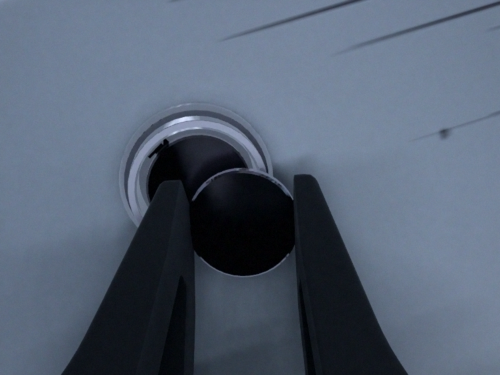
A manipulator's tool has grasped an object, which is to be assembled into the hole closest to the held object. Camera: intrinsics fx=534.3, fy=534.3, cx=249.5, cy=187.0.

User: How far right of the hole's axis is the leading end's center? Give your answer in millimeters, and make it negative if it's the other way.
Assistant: 6.1
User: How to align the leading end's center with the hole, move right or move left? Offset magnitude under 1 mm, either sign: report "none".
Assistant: left
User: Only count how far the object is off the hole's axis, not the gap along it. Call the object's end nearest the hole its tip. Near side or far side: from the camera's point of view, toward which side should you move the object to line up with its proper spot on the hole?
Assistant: Near side
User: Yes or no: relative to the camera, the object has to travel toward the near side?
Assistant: Yes
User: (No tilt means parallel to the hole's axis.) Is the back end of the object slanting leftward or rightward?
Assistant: It slants leftward.
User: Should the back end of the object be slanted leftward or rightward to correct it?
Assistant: It should be slanted rightward.
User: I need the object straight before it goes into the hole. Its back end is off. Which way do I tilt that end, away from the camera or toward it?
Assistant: Away from the camera.
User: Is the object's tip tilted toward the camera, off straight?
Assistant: No.
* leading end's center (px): [243, 220]
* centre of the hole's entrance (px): [199, 189]
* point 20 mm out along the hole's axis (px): [206, 228]
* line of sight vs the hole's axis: 17°
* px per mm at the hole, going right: 5.5
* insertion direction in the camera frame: [-0.14, -0.28, 0.95]
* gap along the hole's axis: 2.7 mm
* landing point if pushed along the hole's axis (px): [241, 215]
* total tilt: 10°
